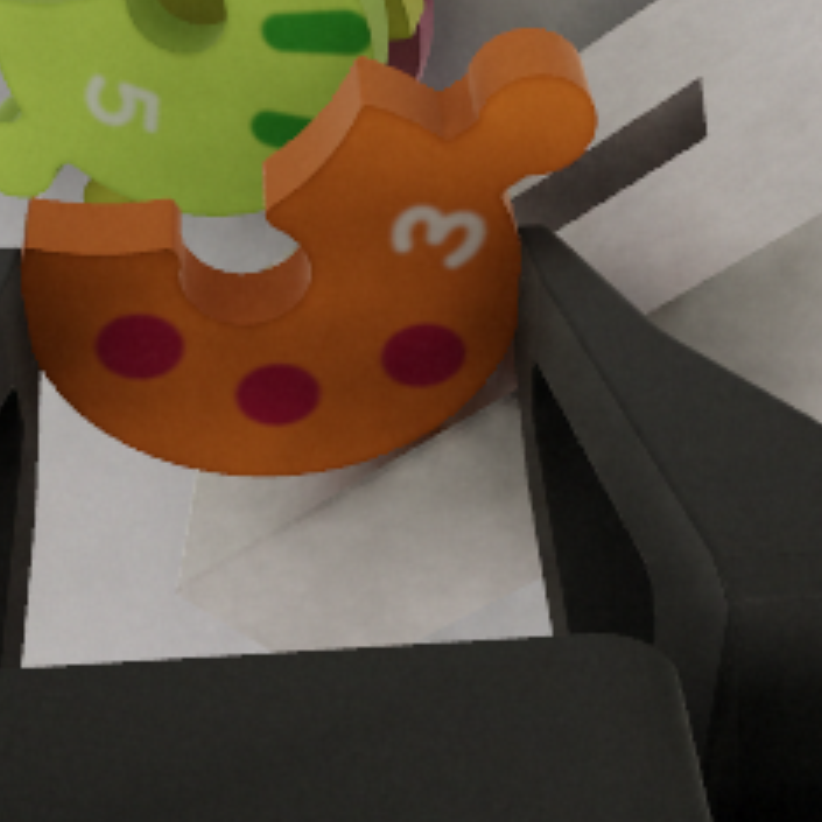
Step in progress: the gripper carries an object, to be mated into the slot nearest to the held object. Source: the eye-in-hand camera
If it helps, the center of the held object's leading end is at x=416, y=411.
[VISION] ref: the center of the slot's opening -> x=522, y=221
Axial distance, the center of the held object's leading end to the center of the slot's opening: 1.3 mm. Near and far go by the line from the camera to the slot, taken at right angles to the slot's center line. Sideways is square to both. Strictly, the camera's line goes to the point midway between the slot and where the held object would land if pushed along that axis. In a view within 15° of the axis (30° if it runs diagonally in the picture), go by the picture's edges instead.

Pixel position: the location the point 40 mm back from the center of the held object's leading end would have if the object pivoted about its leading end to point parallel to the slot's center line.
x=132, y=199
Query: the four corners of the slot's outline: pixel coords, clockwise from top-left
x=364, y=293, x=701, y=76, x=707, y=137, x=359, y=354
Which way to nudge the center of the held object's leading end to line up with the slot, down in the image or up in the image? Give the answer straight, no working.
up
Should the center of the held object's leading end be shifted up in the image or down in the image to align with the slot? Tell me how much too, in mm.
up, 23.6 mm
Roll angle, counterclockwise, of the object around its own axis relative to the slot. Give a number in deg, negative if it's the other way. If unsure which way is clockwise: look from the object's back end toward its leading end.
9
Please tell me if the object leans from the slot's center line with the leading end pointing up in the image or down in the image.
down
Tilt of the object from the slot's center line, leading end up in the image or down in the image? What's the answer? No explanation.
down
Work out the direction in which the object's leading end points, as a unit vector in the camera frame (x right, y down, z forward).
[0.56, 0.58, 0.60]
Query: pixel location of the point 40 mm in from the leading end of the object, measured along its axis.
x=172, y=178
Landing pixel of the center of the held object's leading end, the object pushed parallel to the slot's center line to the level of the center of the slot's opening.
x=424, y=417
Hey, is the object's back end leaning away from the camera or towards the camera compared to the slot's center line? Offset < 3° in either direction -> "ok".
towards
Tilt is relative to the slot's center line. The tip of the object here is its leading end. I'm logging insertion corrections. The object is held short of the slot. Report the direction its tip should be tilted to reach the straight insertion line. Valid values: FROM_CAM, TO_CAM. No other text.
TO_CAM
